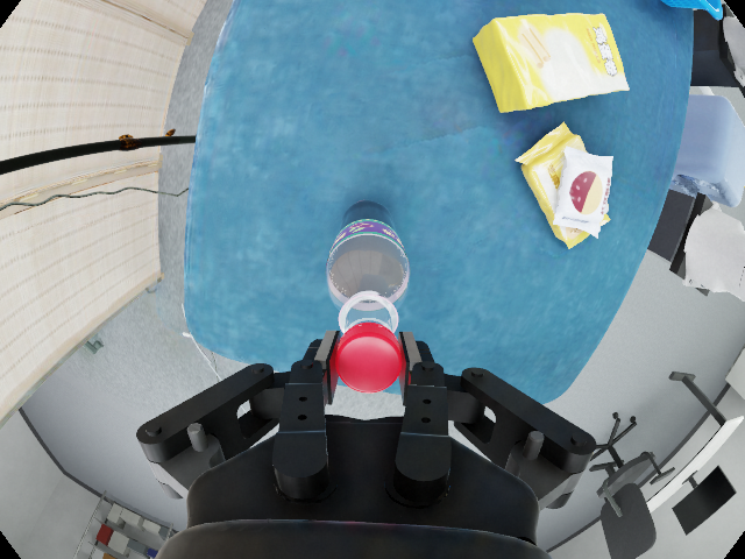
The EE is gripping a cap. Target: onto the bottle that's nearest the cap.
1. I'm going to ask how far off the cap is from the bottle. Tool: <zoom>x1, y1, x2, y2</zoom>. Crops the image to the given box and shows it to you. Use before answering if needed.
<zoom>320, 280, 440, 400</zoom>
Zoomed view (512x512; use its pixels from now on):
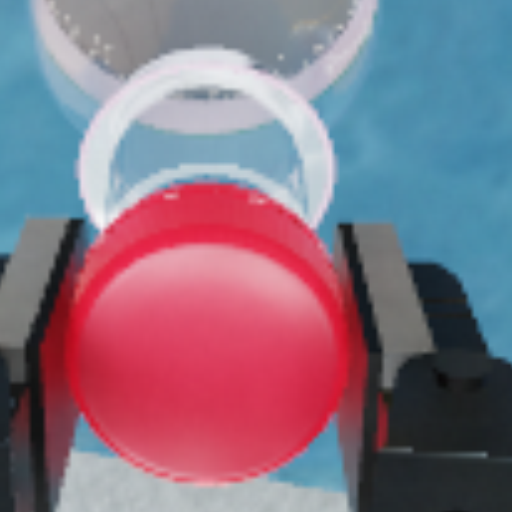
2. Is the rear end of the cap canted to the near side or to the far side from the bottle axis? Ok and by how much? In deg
18° to the near side
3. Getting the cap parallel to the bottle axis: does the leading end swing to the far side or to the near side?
Near side
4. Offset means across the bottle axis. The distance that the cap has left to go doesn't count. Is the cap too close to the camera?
No.
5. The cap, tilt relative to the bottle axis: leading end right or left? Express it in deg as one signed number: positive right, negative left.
0
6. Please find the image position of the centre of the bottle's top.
(207, 251)
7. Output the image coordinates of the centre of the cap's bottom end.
(208, 309)
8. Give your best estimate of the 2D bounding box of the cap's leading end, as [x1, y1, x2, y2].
[75, 183, 340, 428]
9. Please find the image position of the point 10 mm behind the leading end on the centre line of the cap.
(207, 341)
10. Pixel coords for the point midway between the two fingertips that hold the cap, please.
(208, 316)
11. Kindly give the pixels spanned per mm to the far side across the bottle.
6.8
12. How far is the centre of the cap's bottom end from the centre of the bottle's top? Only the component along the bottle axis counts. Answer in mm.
7.3 mm
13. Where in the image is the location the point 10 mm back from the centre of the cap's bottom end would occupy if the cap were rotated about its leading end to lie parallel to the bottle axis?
(208, 365)
